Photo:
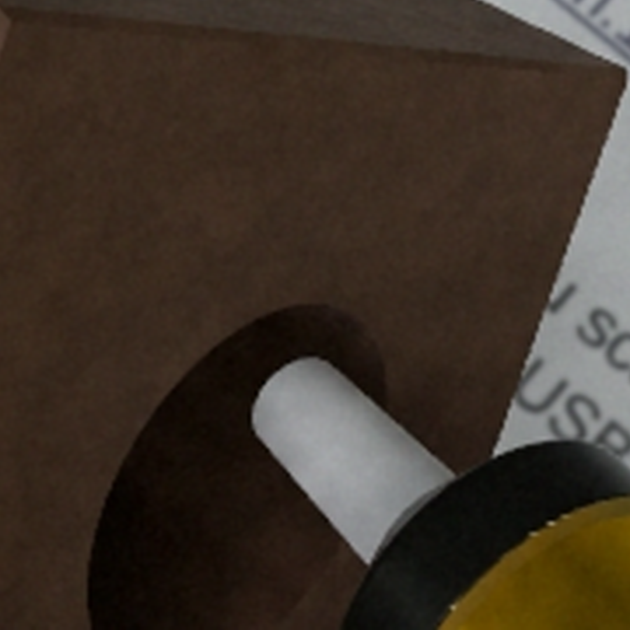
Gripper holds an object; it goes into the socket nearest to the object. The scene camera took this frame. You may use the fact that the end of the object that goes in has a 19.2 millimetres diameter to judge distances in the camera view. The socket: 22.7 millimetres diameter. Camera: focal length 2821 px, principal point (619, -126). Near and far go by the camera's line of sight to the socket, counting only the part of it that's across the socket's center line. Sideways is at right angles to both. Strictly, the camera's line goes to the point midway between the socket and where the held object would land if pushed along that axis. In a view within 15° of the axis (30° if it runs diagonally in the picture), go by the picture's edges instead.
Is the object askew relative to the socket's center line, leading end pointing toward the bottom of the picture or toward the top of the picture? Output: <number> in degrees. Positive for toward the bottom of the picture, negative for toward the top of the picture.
-11
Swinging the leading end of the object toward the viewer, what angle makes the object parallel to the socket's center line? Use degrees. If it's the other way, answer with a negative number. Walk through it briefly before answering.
If it were straight, the object would be seen about 56° from end-on
It's seen about 51° from end-on
Its rear end leans 56 - 51 = 5° toward the viewer, so its leading end points away from the viewer
=> 5
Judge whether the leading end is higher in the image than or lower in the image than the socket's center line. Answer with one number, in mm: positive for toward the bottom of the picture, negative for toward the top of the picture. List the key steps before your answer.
Leading end at (291, 396), socket at (244, 494)
Gap along the axis ≈ 1.1 mm
Pushed straight in, it lands at (276, 387)
Its miss has a component of 107.0 px toward the top of the picture
Scale that way ≈ 18.75 px/mm
Offset = 107.0 / 18.75 = 5.7 mm
=> -5.7
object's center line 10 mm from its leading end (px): (395, 503)
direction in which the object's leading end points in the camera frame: [-0.62, -0.44, 0.65]
